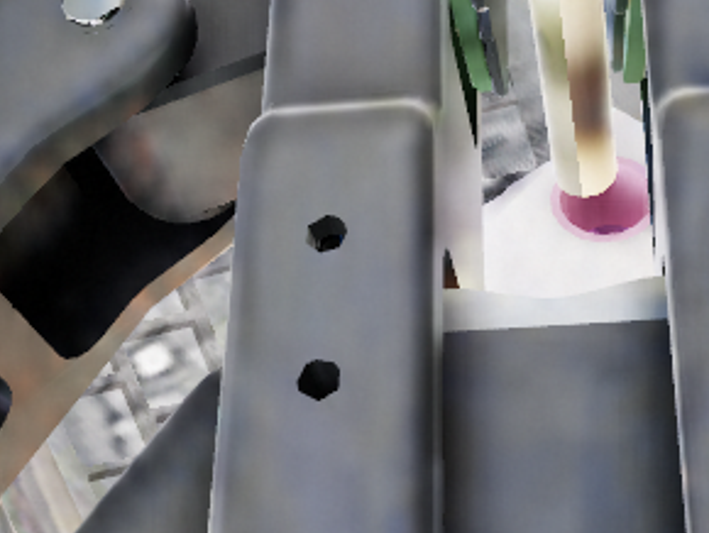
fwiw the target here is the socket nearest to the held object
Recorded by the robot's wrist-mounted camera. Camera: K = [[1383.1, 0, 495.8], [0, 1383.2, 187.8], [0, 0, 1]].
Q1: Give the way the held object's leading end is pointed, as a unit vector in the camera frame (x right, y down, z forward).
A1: [0.11, 0.58, 0.80]
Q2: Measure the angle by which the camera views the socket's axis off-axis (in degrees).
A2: 39
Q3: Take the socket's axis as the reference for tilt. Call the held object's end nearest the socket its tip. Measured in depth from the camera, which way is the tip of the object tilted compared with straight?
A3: Away from the camera
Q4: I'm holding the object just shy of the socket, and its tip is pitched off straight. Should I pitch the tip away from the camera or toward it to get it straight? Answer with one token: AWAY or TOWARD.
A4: TOWARD
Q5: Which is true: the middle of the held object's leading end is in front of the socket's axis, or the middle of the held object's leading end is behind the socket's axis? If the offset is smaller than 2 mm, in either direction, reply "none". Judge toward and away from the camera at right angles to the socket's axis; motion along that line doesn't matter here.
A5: none
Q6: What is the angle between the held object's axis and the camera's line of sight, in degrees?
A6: 37
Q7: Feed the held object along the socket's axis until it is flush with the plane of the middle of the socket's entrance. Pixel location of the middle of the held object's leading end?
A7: (588, 198)
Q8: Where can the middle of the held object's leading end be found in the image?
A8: (585, 171)
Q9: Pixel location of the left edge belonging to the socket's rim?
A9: (559, 202)
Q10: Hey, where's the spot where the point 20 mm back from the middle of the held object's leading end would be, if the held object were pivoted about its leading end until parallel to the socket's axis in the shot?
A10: (575, 71)
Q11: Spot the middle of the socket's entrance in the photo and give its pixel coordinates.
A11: (605, 197)
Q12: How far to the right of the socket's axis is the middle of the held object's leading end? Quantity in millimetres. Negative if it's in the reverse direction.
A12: -2.5
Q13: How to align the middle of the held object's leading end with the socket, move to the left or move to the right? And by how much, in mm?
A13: 2.5 mm right
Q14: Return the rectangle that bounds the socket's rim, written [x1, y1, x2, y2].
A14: [559, 162, 651, 234]
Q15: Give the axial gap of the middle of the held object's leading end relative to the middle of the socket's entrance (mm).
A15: 6.2
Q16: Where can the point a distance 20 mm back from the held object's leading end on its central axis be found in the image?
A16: (575, 78)
